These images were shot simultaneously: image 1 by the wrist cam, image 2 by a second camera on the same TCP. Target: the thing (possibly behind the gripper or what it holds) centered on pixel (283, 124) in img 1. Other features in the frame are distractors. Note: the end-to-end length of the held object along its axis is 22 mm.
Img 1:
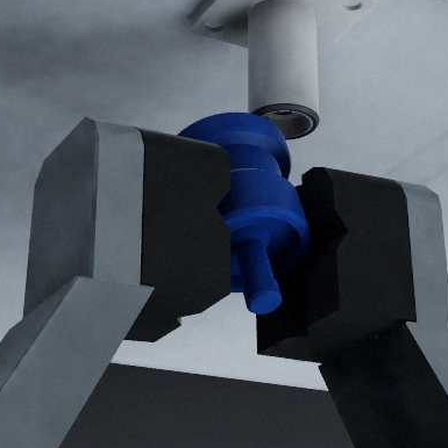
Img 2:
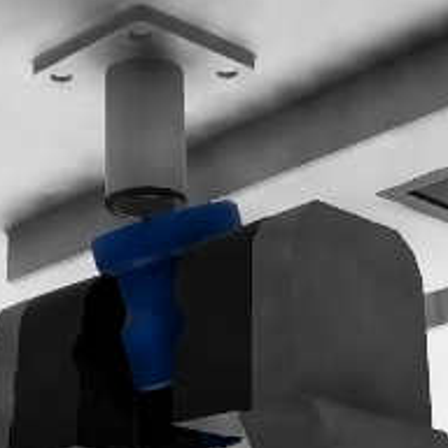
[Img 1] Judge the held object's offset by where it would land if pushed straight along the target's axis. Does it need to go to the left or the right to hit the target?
right
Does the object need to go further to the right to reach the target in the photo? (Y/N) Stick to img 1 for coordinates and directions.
Y
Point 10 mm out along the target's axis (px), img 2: (147, 301)
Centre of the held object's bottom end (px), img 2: (162, 220)
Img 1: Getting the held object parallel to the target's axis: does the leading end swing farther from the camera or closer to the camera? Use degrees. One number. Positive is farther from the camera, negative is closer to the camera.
-19
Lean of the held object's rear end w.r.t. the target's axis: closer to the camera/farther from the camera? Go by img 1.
Closer
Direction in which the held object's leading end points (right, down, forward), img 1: [-0.29, -0.64, 0.72]
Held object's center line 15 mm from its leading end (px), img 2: (205, 372)
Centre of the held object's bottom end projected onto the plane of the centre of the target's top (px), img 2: (162, 181)
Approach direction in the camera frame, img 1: [-0.06, -0.86, 0.51]
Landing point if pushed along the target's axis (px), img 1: (224, 125)
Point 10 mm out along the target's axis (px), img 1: (284, 202)
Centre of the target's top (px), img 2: (146, 207)
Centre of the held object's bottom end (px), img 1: (224, 156)
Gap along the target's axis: 4.0 mm
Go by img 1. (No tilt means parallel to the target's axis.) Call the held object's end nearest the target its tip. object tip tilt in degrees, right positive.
-12
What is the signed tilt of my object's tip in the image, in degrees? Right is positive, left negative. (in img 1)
-12°
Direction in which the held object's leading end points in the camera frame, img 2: [-0.28, -0.95, 0.13]
